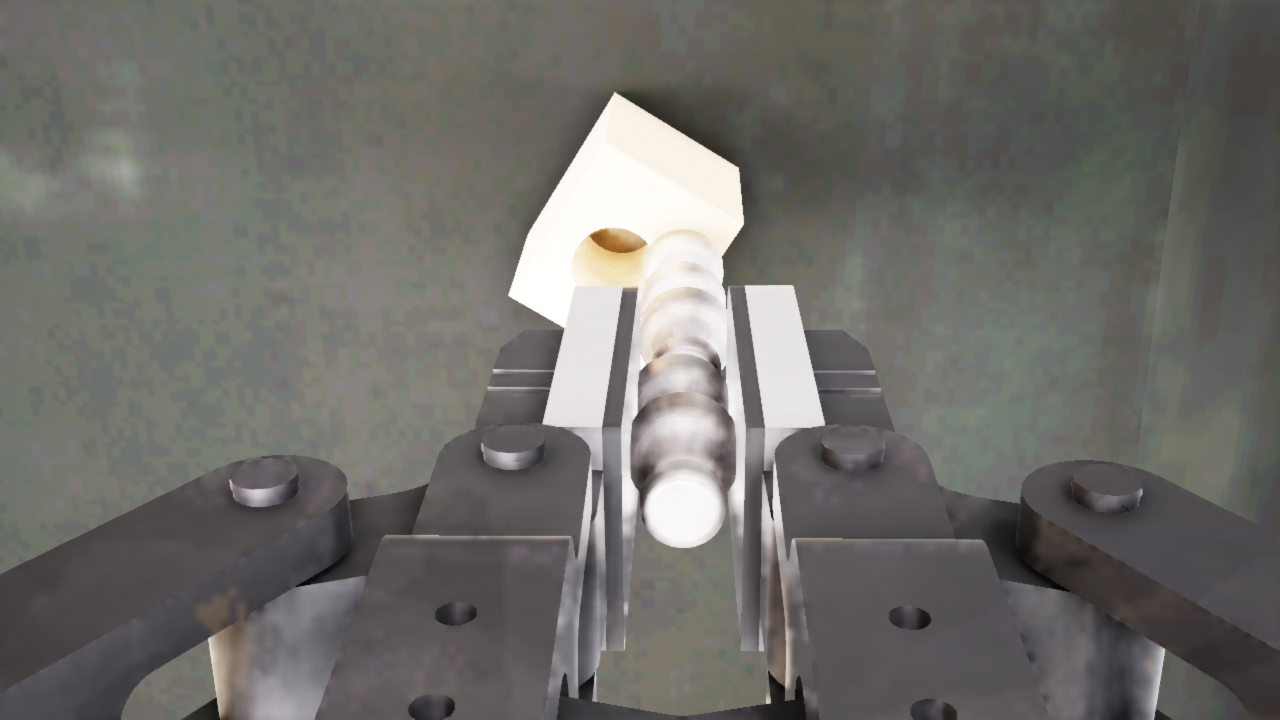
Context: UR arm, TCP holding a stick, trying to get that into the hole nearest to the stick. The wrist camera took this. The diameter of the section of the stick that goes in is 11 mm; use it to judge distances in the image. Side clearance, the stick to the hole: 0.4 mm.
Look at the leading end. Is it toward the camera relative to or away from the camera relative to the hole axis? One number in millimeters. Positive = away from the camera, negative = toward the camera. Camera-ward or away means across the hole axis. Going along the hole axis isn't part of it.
-1

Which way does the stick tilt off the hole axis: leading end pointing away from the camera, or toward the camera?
away

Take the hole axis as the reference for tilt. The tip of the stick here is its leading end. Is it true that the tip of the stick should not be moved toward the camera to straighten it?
No

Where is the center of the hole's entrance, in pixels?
[614, 268]

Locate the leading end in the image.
[683, 266]

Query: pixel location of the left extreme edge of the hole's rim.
[571, 264]

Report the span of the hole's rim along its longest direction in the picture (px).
85

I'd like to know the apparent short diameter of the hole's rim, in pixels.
80

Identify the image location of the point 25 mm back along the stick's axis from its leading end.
[682, 323]

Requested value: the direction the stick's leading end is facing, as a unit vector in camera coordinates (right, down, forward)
[0.03, -0.33, 0.94]

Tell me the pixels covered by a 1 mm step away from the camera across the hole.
6.8

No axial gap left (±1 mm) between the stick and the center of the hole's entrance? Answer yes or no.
yes

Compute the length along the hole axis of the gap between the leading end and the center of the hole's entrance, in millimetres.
0

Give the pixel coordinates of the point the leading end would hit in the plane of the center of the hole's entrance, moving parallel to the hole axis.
[683, 265]

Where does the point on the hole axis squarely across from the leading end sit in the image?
[613, 269]
